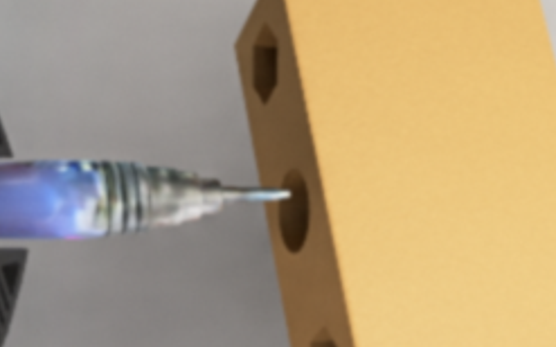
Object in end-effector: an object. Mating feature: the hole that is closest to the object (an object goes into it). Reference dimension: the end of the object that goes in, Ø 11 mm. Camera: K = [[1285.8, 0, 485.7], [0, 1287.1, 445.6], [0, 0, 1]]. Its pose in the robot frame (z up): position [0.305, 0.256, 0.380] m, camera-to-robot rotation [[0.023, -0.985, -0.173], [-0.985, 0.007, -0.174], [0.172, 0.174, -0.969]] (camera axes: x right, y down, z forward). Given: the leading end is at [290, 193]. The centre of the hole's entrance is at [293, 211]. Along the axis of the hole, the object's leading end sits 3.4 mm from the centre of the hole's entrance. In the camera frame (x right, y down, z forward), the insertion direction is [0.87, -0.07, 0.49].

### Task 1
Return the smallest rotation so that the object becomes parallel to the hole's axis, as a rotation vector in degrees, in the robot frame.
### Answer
[5, 1, -3]
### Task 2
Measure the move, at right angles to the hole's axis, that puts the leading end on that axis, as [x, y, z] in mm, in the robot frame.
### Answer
[-2.6, 2.5, -6.8]
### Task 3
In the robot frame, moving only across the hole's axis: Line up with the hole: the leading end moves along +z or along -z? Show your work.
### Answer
Move toward the bottom of the picture ≈ 2.7 mm, along [-1.00, 0.00, -0.01]
Move to the far side ≈ 7.2 mm, along [0.01, 0.34, -0.94]
z: 2.7 × -0.01 + 7.2 × -0.94 = -6.8 mm
So: -z
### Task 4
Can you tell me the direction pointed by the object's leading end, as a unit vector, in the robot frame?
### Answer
[0.05, -0.96, -0.26]
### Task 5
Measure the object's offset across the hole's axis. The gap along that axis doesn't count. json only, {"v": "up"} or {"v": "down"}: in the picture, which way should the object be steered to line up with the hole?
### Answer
{"v": "down"}
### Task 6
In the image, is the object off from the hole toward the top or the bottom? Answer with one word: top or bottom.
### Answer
top
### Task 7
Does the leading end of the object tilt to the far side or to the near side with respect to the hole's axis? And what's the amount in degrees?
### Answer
5° to the near side
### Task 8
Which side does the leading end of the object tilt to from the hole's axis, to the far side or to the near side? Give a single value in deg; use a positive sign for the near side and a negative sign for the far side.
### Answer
+5
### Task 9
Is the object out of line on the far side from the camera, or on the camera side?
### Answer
On the camera side, 7.2 mm.
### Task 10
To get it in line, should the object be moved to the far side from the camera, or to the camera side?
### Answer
To the far side from the camera, 7.2 mm.
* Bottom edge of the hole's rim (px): [293, 253]
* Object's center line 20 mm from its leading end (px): [158, 196]
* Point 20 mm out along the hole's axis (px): [170, 208]
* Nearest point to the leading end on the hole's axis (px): [273, 210]
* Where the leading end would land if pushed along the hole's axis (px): [310, 194]
